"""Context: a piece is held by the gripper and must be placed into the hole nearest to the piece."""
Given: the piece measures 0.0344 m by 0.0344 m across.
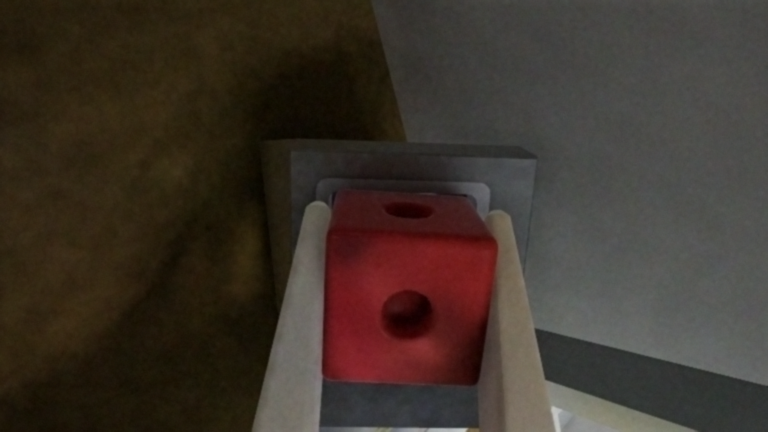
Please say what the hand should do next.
Move the piece 3.2 mm away from the viewer. Then guide it straight in.
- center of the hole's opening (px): [400, 262]
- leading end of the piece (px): [398, 253]
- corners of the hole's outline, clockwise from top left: [328, 190], [478, 194], [465, 328], [327, 325]
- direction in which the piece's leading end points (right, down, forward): [-0.03, -0.30, 0.95]
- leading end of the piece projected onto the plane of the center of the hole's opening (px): [398, 251]
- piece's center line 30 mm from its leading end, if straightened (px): [406, 303]
